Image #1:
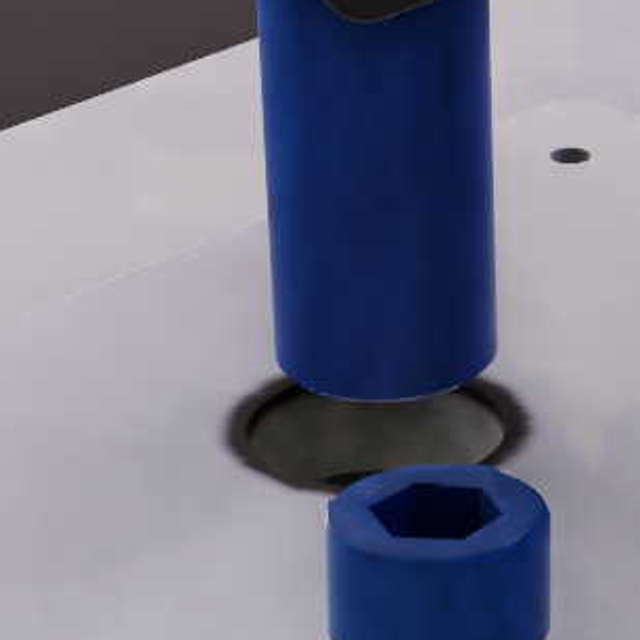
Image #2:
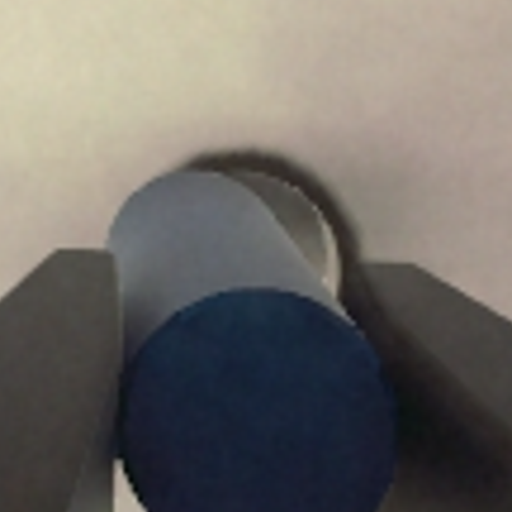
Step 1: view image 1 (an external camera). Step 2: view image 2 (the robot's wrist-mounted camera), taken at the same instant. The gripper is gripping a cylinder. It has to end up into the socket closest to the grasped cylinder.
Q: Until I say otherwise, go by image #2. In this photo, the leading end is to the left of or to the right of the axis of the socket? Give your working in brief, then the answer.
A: Leading end at (194, 262), socket at (237, 274)
Gap along the axis ≈ 3.3 mm
Pushed straight in, it lands at (191, 255)
Its miss has a component of 46.0 px to the left
Scale that way ≈ 11.48 px/mm
Offset = 46.0 / 11.48 = 4.0 mm
Answer: Left

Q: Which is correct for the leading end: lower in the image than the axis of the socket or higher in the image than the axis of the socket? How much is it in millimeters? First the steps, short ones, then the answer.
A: Leading end at (194, 262), socket at (237, 274)
Gap along the axis ≈ 3.3 mm
Pushed straight in, it lands at (191, 255)
Its miss has a component of 18.8 px toward the top of the picture
Scale that way ≈ 11.5 px/mm
Offset = 18.8 / 11.5 = 1.6 mm
Answer: Higher, 1.6 mm
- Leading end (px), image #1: (386, 357)
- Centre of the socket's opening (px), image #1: (375, 426)
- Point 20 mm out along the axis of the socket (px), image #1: (367, 163)
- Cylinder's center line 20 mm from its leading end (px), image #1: (376, 94)
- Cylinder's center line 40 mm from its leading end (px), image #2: (243, 388)
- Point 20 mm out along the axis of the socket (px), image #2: (265, 326)
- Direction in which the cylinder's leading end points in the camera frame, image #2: [0.03, -0.04, 1.00]
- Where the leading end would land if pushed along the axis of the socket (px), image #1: (387, 399)

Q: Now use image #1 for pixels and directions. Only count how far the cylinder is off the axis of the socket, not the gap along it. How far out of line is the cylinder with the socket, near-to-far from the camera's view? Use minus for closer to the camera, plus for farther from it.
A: +4.2 mm
